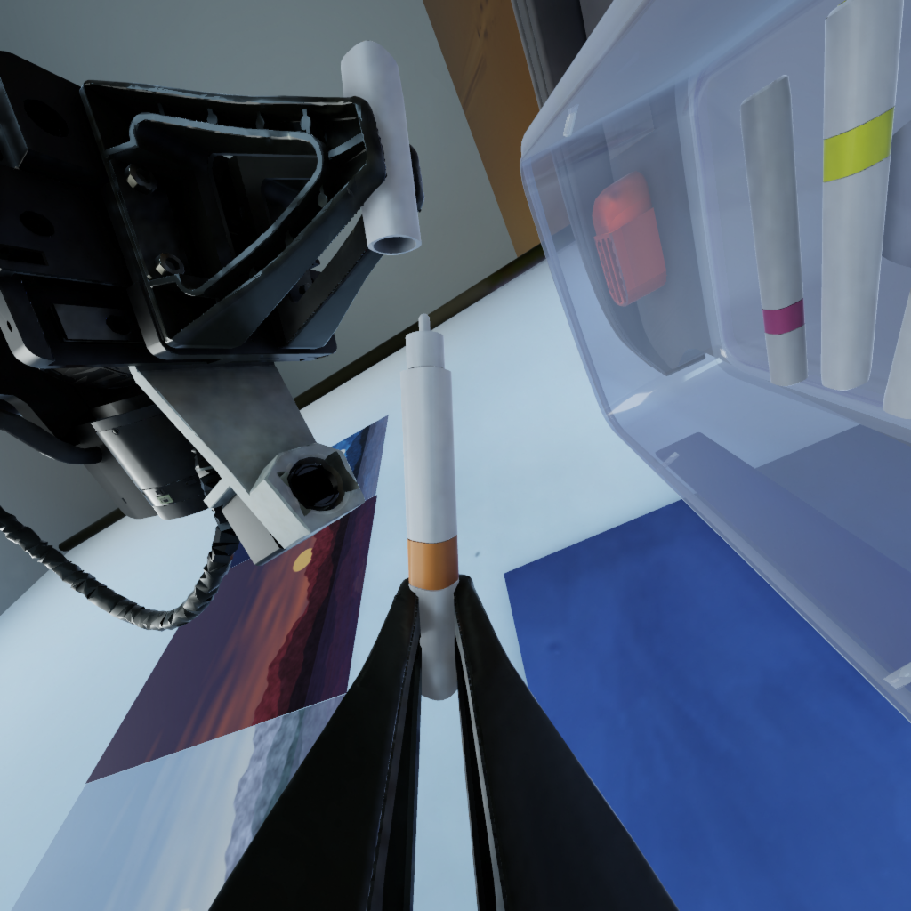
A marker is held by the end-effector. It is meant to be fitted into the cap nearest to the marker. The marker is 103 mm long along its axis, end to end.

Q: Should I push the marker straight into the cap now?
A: No. Tilt the marker's rear end 5 degrees to the right and 12 degrees further from the camera, pivoting on its leading end. Move the marker 5.2 mm to the left and 1.3 mm further from the camera. Then slide it straight in.
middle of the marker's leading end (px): [423, 314]
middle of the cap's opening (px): [394, 245]
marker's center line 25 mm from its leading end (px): [427, 407]
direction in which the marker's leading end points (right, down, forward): [-0.04, -1.00, -0.03]
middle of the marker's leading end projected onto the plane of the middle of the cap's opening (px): [414, 241]
